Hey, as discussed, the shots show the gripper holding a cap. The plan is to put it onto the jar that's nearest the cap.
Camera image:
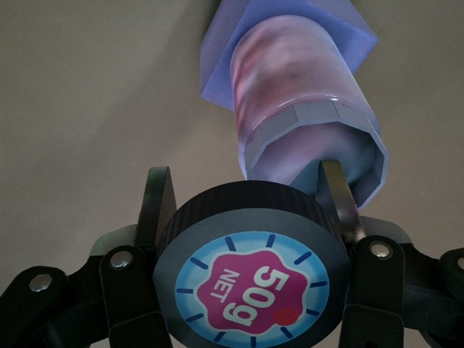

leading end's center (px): (249,260)
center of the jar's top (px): (316,178)
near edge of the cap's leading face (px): (228,181)
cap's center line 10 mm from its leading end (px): (252,284)
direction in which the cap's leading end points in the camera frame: [-0.02, -0.46, 0.89]
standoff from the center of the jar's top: 26.1 mm
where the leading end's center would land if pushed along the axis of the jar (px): (243,197)
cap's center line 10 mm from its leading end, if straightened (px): (252,290)
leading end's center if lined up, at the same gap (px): (335,240)

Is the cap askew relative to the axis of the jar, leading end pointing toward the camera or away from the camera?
away

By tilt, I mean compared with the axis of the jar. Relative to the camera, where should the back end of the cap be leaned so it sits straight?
Away from the camera

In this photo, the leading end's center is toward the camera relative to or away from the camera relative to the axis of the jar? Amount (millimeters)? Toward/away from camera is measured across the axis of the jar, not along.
away, 2.0 mm
